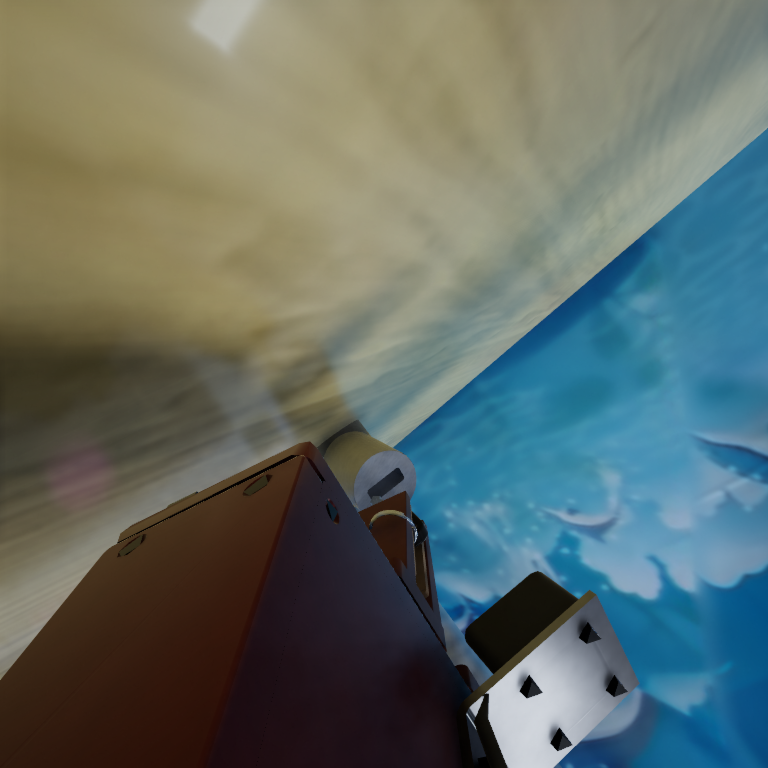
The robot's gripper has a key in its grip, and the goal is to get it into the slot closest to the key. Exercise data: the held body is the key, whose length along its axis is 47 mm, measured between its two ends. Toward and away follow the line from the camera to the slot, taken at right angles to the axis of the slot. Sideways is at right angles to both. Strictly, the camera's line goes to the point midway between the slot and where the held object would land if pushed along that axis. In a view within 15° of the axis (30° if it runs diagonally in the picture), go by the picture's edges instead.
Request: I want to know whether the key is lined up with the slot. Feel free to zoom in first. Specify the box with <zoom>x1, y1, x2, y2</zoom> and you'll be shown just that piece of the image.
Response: <zoom>310, 440, 430, 560</zoom>
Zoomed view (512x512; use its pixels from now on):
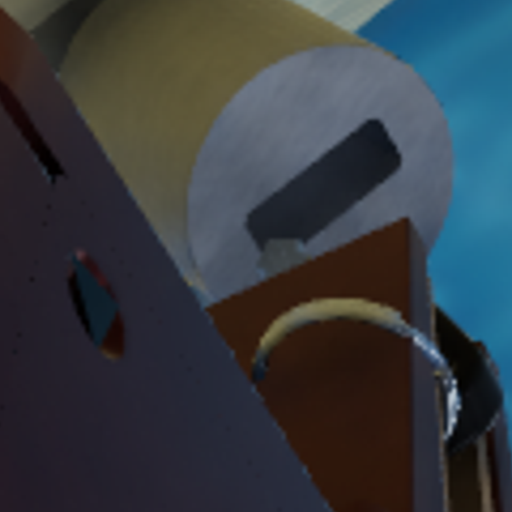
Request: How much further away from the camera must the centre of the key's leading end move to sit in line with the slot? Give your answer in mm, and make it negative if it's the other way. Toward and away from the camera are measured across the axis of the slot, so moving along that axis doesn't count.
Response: +3.1
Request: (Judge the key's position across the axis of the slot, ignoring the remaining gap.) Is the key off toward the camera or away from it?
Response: toward
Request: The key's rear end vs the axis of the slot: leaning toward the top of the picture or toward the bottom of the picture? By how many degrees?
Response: down, 10°
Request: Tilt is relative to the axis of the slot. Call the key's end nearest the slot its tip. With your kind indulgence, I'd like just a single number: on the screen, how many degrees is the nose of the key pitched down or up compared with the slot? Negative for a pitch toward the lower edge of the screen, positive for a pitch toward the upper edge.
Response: +10°
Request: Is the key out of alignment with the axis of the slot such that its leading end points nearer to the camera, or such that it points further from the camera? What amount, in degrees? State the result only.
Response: further, 8°
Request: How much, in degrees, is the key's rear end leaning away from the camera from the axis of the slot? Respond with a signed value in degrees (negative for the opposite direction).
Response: -8
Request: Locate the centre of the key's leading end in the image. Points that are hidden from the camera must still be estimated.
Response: (272, 245)
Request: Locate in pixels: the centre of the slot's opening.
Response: (324, 191)
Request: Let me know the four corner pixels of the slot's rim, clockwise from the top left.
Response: (240, 219), (376, 112), (405, 164), (271, 270)
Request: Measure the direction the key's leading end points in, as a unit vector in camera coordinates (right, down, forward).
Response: [-0.25, -0.19, 0.95]
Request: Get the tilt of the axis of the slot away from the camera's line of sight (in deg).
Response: 33°
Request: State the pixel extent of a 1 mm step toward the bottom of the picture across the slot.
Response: 10.1
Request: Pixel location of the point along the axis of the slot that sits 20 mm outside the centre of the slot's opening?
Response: (422, 257)
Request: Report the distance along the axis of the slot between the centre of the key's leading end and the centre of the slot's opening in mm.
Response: 2.6 mm
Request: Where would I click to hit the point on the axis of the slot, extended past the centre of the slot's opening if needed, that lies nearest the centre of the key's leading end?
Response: (336, 199)
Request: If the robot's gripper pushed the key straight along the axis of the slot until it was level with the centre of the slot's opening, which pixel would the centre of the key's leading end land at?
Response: (261, 236)
